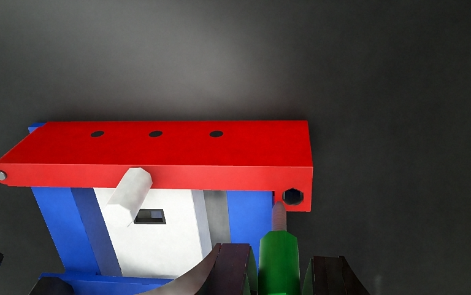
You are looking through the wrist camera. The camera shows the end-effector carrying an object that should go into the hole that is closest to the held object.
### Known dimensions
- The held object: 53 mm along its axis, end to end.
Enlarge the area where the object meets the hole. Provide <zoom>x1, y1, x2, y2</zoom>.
<zoom>220, 160, 320, 260</zoom>
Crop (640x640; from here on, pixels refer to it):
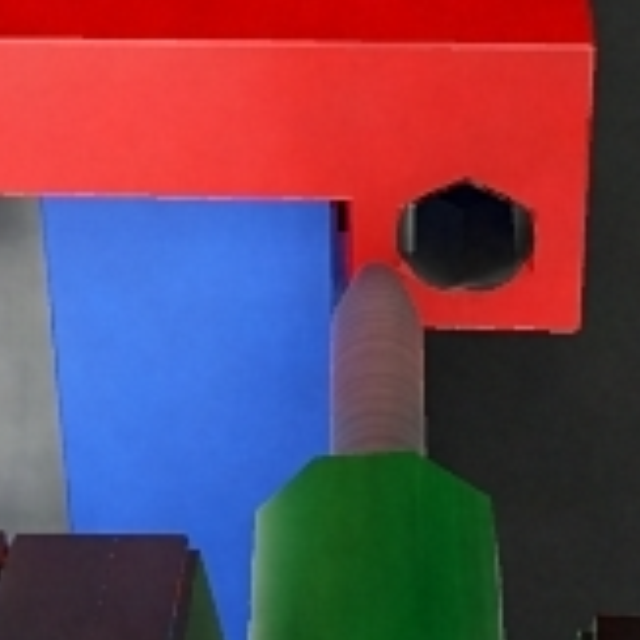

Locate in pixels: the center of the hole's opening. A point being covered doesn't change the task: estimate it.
(464, 240)

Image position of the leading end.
(376, 275)

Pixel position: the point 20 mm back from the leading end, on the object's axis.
(377, 482)

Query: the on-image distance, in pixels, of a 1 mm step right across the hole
14.8

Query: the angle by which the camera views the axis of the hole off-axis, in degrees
38

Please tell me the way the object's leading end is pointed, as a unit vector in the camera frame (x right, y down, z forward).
[0.10, -0.51, 0.85]

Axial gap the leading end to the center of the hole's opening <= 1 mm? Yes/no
Yes

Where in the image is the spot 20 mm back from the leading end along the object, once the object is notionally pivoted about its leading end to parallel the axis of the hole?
(373, 481)

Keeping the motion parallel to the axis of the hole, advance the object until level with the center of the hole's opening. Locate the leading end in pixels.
(376, 270)

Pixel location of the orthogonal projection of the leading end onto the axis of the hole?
(465, 245)

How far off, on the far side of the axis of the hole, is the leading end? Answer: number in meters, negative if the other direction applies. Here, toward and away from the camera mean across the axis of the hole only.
0.003

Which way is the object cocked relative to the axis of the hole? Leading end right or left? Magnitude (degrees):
1 deg left

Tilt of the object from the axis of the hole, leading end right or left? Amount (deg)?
1 deg left
